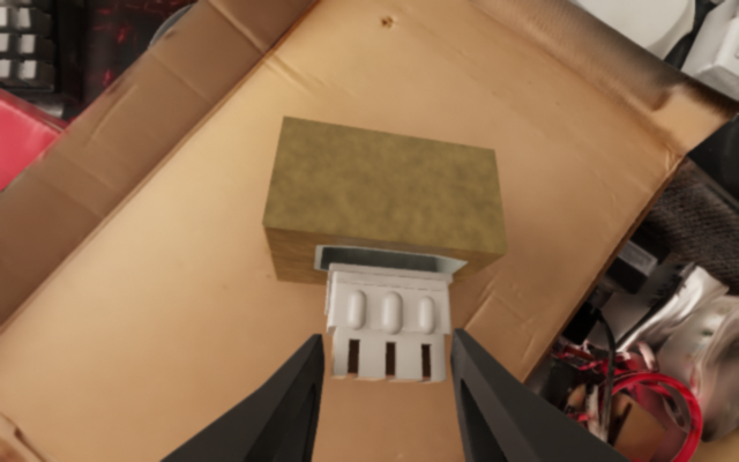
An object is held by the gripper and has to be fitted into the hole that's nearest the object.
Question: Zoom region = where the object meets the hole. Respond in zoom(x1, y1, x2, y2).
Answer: zoom(260, 202, 520, 462)
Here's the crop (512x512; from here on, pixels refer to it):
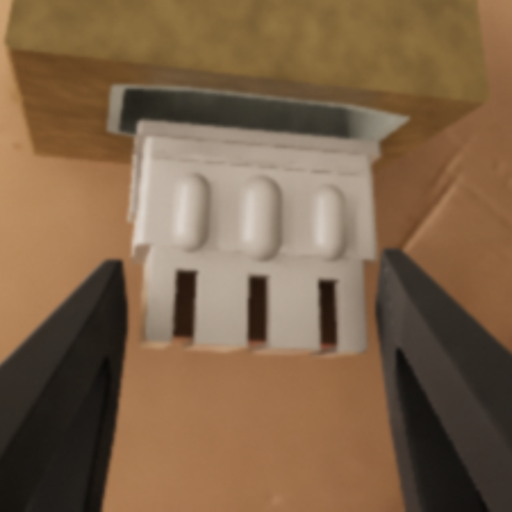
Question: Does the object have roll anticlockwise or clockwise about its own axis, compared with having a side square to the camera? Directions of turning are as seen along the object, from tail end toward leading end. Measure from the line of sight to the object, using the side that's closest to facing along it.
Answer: Clockwise
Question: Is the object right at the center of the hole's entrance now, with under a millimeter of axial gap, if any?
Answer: Yes
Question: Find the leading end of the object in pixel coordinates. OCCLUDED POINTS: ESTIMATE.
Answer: (250,148)
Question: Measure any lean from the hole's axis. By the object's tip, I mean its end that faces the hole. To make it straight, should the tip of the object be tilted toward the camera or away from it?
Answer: The tip should be tilted 2° toward the camera.
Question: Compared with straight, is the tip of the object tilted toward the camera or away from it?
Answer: The tip is tilted 2° away from the camera.
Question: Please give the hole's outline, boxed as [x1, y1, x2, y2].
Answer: [117, 83, 402, 157]
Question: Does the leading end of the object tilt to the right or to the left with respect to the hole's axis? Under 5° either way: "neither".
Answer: neither
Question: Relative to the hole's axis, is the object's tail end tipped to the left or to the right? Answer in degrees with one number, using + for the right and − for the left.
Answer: 1
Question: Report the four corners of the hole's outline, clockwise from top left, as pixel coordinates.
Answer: (125,83), (402,113), (346,157), (117,135)
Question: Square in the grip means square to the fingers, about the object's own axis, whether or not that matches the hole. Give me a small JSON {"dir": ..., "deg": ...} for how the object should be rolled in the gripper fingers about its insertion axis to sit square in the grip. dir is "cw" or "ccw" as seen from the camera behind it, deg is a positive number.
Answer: {"dir": "ccw", "deg": 12}
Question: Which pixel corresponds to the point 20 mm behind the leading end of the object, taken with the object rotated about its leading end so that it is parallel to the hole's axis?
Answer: (247,259)
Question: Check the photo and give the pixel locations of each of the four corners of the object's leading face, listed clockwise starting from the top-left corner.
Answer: (138,118), (381,141), (343,174), (132,156)
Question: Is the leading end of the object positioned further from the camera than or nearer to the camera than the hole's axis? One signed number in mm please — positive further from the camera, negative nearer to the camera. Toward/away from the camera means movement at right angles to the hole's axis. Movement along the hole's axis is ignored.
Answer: 12
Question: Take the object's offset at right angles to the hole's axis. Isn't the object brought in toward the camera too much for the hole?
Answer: No
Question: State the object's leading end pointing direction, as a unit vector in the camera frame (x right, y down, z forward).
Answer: [0.04, -0.89, 0.45]
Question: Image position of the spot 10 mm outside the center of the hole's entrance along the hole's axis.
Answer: (248,182)
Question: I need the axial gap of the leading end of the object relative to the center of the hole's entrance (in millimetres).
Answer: 1
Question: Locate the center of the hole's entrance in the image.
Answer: (249,125)
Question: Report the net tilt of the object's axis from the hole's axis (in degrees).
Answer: 2
